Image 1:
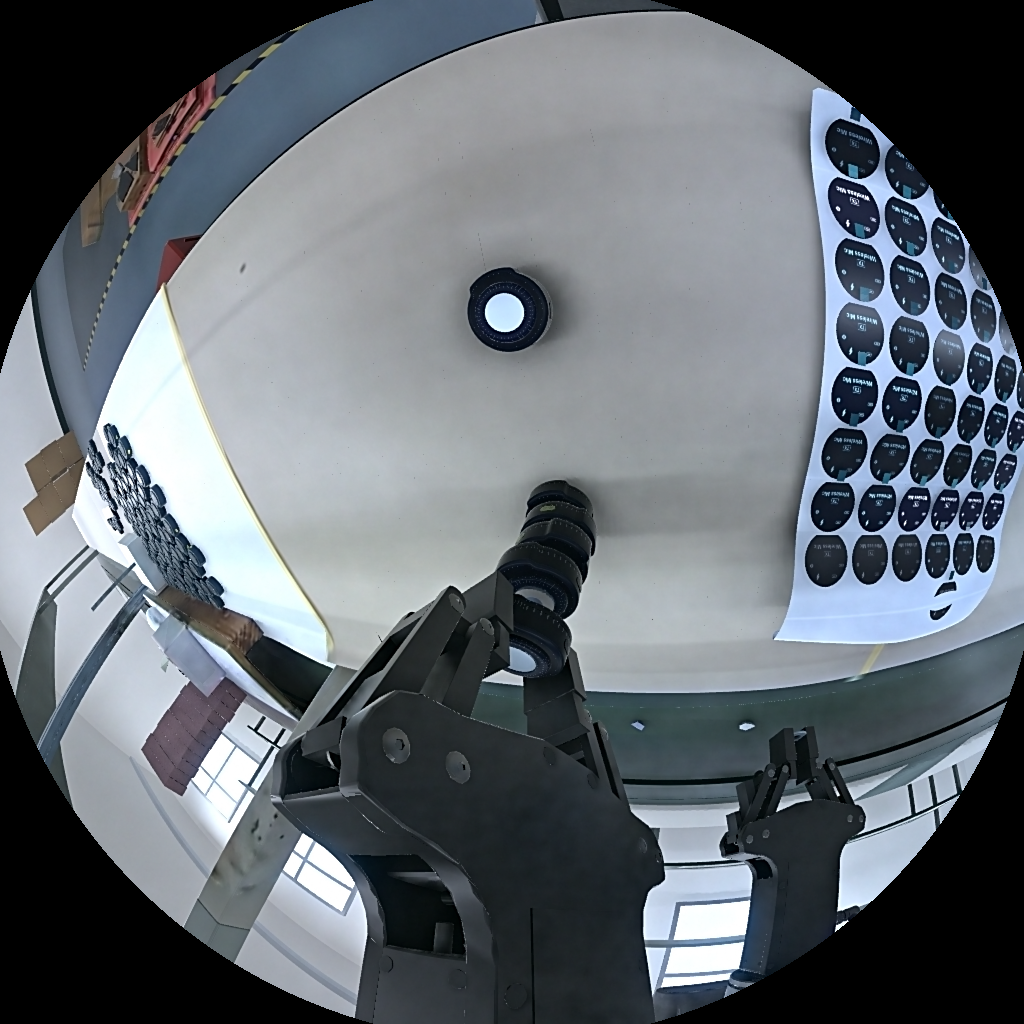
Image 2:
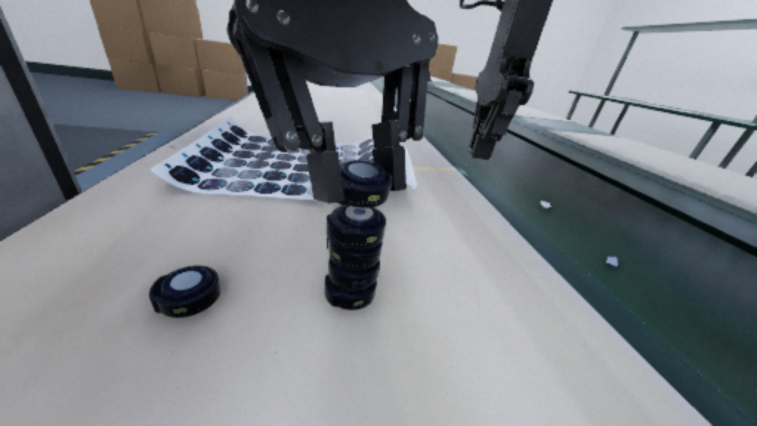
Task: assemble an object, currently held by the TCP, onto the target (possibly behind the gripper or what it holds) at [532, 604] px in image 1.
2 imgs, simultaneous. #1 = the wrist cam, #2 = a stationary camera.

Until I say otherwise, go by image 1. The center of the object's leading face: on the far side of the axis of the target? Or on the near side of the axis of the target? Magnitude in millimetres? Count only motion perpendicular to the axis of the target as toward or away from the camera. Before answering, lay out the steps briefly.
Image 1: leading end at (525, 625), target at (532, 604)
Image 2: leading end at (358, 191), target at (359, 211)
Let g be the gap along the axis, d the offset away from image 1's camera, and s the offset to the right in image 1
s ≈ -0.2 mm
In image 1 it looks 7.2 mm out along the axis: 0.77 g + 0.64 d = 7.2
In image 2 it looks -1.7 mm across the axis (right is positive): 0.97 d + 0.26 s = -1.7
Solving: g = 10.8 mm, d = -1.7 mm
So: 1.7 mm to the near side
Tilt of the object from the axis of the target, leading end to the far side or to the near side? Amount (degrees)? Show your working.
Leading end at (525, 625)
10 mm back along its center line: (514, 651)
If it were straight, that would be at (516, 651)
The difference has a component of 1.2 px to the far side
At about 1.77 px/mm, that's 1.2 / 1.77 = 0.7 mm
Its back end leans asin(0.7 / 10) = 4° that way, so its leading end points to the near side
So: 4 degrees to the near side
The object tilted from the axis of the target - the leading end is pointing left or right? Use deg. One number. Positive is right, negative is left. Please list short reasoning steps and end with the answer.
Leading end at (525, 625)
10 mm back along its center line: (514, 651)
If it were straight, that would be at (516, 651)
The difference has a component of 2.5 px left
At about 3.4 px/mm, that's 2.5 / 3.4 = 0.7 mm
Its back end leans asin(0.7 / 10) = 4° that way, so its leading end points right
So: +4
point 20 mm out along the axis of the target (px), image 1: (517, 652)
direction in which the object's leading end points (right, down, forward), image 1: [0.35, -0.58, 0.74]
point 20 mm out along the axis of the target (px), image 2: (363, 174)
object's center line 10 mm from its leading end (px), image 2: (360, 173)
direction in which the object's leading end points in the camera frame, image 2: [-0.17, 0.81, 0.56]
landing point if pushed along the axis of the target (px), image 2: (356, 210)
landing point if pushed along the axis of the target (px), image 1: (533, 601)
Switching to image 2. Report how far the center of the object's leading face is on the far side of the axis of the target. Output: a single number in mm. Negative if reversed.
+0.2
